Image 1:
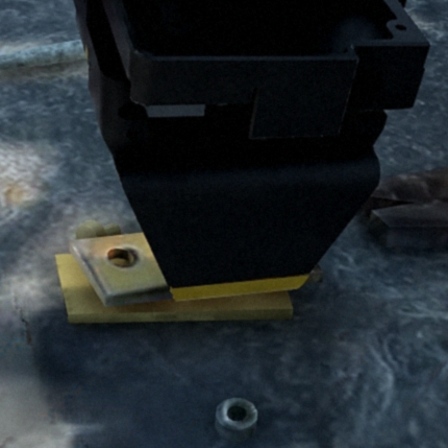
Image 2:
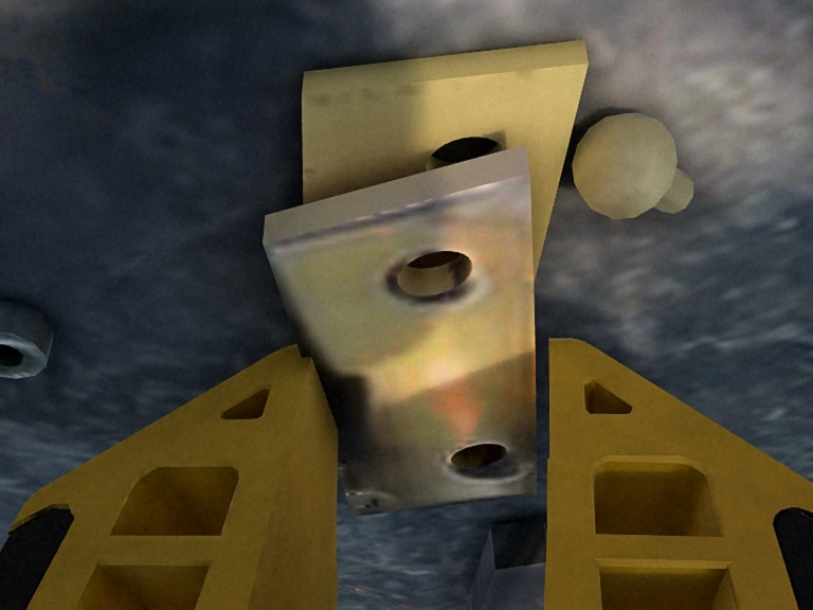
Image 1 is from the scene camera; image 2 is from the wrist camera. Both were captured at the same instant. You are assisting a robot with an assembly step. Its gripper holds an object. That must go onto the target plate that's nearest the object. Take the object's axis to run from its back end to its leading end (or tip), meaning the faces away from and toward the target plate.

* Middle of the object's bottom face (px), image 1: (196, 265)
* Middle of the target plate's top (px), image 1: (172, 280)
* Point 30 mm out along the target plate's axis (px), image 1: (171, 197)
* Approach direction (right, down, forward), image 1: [-0.09, 0.75, 0.65]
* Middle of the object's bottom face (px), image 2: (420, 362)
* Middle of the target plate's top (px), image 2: (415, 297)
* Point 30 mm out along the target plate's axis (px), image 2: (419, 531)
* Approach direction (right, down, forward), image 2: [-0.01, -0.79, 0.62]
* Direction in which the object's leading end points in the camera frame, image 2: [-0.01, -0.80, 0.60]
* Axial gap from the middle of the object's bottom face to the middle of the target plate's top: 4 mm
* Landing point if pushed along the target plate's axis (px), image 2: (419, 332)
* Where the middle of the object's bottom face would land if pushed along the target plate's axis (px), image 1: (195, 277)

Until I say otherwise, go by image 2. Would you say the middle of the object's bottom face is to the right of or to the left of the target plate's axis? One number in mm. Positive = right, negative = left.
0

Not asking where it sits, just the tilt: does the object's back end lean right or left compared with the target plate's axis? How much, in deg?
0 degrees

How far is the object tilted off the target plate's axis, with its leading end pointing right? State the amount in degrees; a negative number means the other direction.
0

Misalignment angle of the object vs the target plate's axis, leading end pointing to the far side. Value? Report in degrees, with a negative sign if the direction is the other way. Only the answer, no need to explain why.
-1

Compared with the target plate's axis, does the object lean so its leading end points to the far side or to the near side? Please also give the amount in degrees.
Near side, 1 degree

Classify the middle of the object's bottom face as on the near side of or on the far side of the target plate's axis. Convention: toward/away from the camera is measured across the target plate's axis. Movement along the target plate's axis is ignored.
Far side

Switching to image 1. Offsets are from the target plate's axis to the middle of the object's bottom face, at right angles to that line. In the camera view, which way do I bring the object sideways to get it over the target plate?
To the left

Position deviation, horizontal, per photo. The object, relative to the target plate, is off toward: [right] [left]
Right
